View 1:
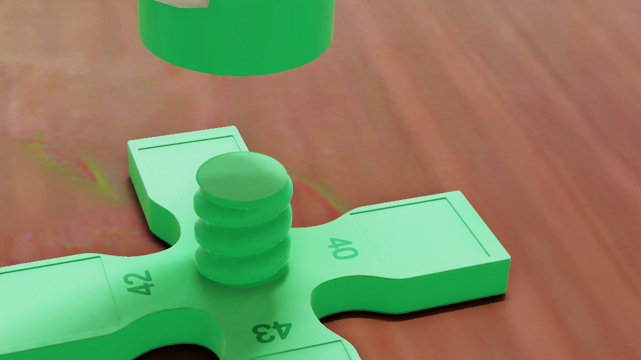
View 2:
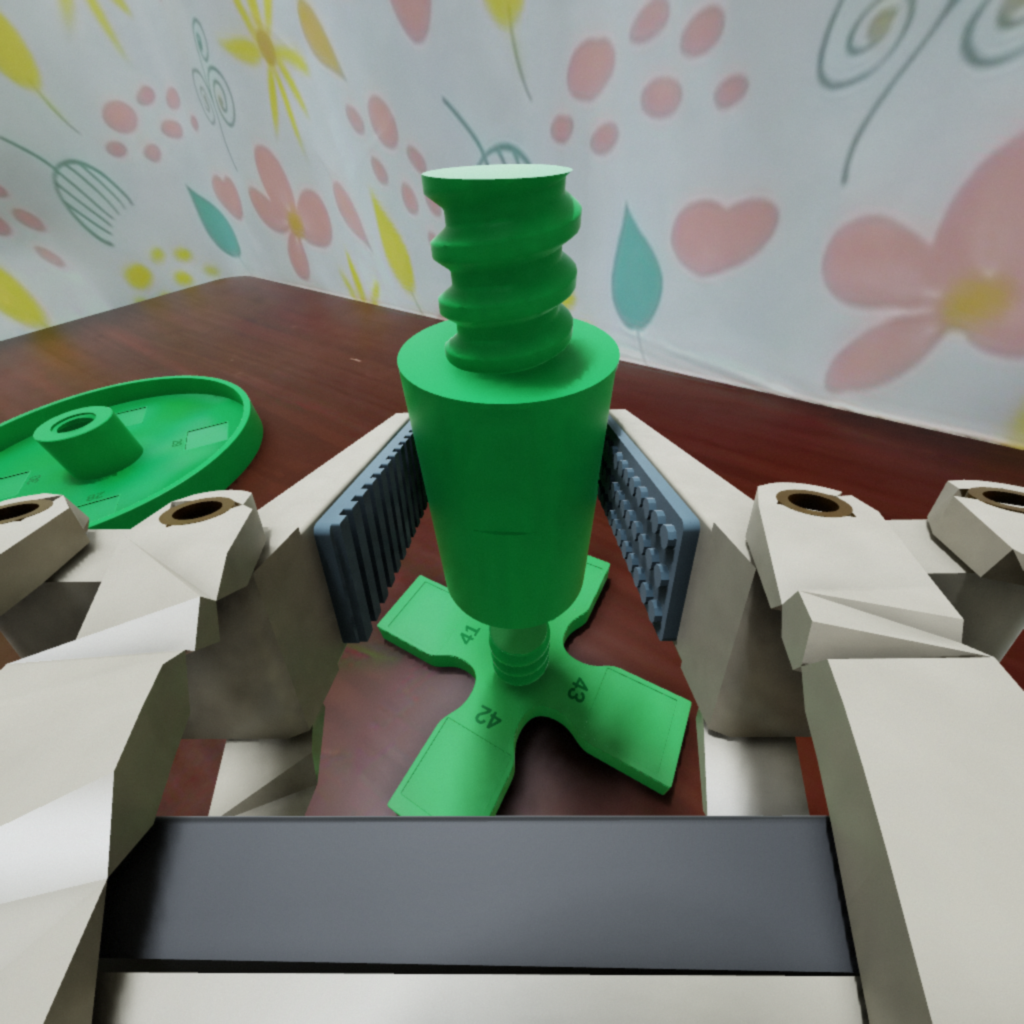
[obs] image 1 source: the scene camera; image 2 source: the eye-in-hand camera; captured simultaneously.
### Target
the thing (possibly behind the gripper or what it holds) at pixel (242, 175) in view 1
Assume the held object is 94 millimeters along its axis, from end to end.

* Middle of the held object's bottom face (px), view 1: (236, 29)
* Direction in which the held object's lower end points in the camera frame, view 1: [-0.05, 0.83, 0.55]
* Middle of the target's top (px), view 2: (517, 627)
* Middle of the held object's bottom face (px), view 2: (514, 567)
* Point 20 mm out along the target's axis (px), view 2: (515, 597)
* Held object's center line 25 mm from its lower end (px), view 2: (512, 507)
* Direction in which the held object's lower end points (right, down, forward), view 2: [0.02, 0.72, 0.69]
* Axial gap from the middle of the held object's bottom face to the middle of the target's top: 38.9 mm
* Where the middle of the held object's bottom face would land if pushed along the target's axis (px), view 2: (518, 631)
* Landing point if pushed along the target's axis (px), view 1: (237, 178)
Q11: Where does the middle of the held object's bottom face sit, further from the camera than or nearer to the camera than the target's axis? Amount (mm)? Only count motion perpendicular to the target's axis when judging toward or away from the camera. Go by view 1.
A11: 1.5 mm nearer
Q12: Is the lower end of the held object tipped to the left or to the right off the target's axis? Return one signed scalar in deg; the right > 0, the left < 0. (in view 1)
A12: -1
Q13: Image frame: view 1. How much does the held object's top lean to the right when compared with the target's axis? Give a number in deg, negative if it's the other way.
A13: 1
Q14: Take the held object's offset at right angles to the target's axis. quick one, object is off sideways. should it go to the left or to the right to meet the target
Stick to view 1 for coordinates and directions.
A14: to the right
